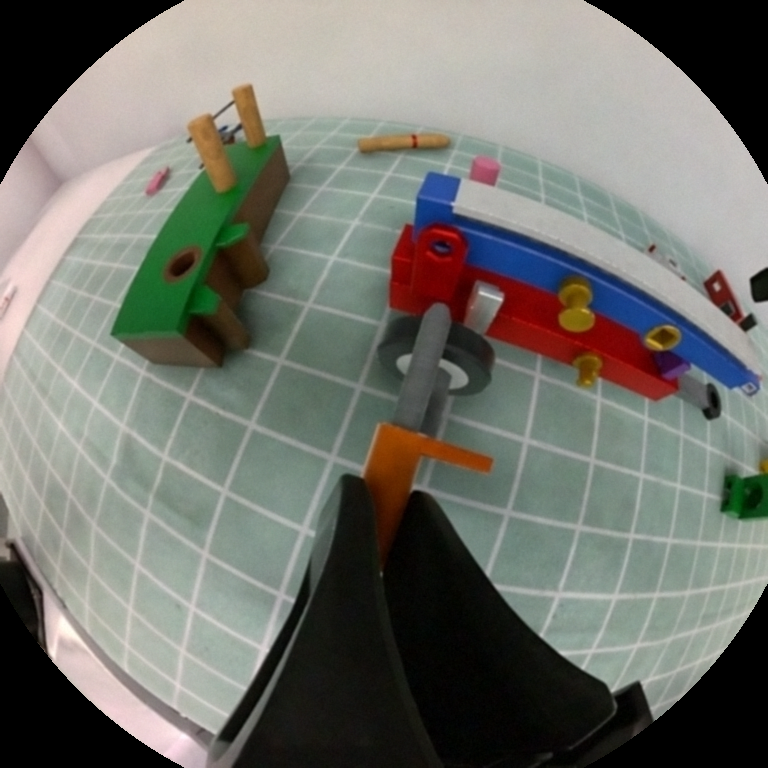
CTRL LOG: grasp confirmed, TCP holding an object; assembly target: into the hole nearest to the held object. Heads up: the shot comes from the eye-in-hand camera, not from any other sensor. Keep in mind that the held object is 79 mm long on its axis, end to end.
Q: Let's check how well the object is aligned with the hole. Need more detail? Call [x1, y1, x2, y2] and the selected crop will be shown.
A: [280, 170, 550, 440]
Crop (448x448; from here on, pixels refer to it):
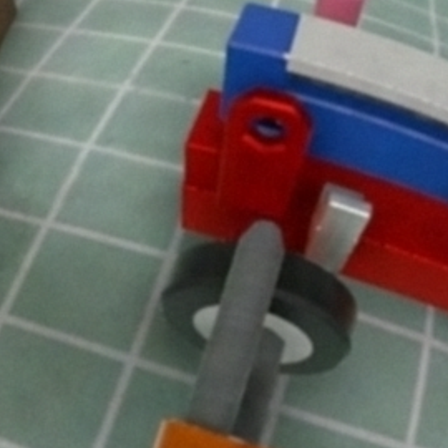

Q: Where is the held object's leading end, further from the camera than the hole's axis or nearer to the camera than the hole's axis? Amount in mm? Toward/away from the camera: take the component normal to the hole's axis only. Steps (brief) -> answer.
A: Leading end at (267, 226), hole at (266, 134)
Gap along the axis ≈ 29.7 mm
Pushed straight in, it lands at (295, 119)
Its miss has a component of 22.8 px nearer to the camera
Scale that way ≈ 3.25 px/mm
Offset = 22.8 / 3.25 = 7.0 mm
=> Nearer, 7.0 mm

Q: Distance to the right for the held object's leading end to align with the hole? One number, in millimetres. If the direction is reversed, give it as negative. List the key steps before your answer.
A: Leading end at (267, 226), hole at (266, 134)
Gap along the axis ≈ 29.7 mm
Pushed straight in, it lands at (295, 119)
Its miss has a component of 24.2 px to the right
Scale that way ≈ 4.63 px/mm
Offset = 24.2 / 4.63 = 5.2 mm
=> -5.2

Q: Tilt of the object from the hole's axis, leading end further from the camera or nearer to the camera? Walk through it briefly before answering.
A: If it were straight, the object would be seen about 54° from end-on
It's seen about 63° from end-on
Its back end leans 63 - 54 = 9° further from the camera, so its leading end points nearer to the camera
=> Nearer

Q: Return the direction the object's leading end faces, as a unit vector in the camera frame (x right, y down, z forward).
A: [0.31, -0.94, 0.16]

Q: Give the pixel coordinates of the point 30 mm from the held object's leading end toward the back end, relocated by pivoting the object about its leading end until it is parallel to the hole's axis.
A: (223, 383)
